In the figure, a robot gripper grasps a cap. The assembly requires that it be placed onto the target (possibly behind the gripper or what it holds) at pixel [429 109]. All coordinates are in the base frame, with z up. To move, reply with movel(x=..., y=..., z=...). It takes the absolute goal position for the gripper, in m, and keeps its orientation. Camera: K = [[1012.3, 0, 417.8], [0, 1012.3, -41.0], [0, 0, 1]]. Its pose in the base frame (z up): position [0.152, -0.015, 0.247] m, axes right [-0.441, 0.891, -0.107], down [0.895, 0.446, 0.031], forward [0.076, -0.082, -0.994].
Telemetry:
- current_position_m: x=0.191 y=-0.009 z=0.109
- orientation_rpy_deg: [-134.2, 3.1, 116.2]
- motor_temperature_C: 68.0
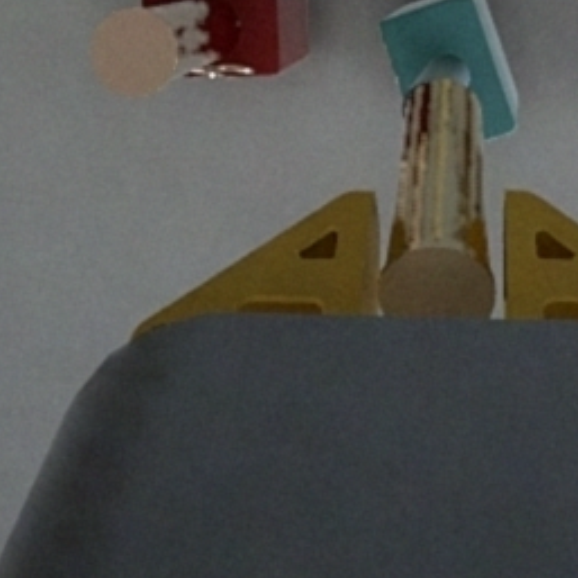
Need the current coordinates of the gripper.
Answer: x=0.191 y=-0.009 z=0.109
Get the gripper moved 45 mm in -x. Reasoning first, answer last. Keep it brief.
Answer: Now at x=0.191 y=-0.009 z=0.109
Move by x=-0.045 y=0.000 z=0.000
x: 0.191 - 0.045 = 0.146
y: -0.009 + 0.000 = -0.009
z: 0.109 + 0.000 = 0.109
=> movel(x=0.146, y=-0.009, z=0.109)
